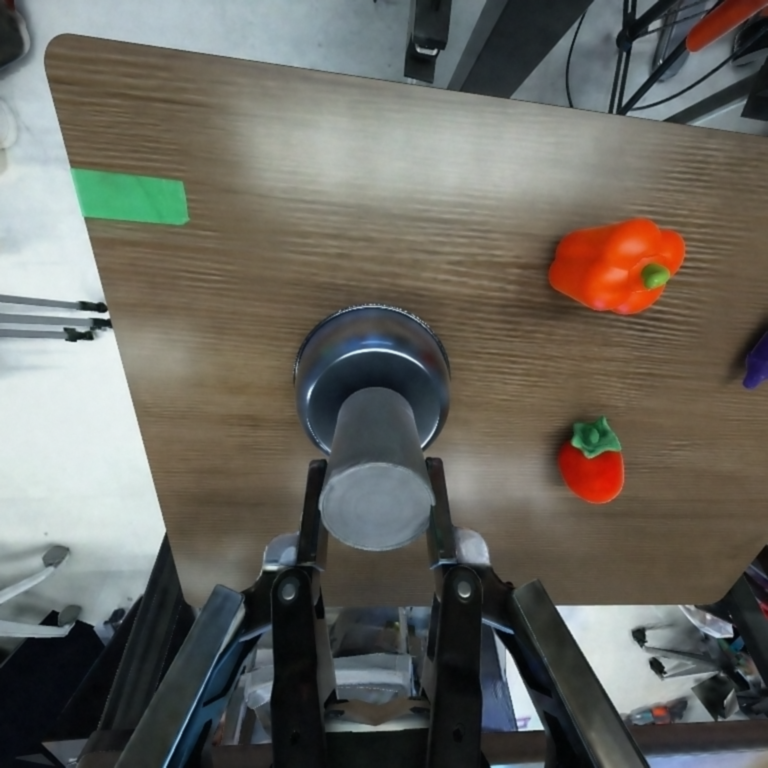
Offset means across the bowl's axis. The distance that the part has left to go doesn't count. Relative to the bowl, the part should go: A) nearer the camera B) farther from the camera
B
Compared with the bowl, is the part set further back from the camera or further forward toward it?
Further forward
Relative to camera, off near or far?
Near
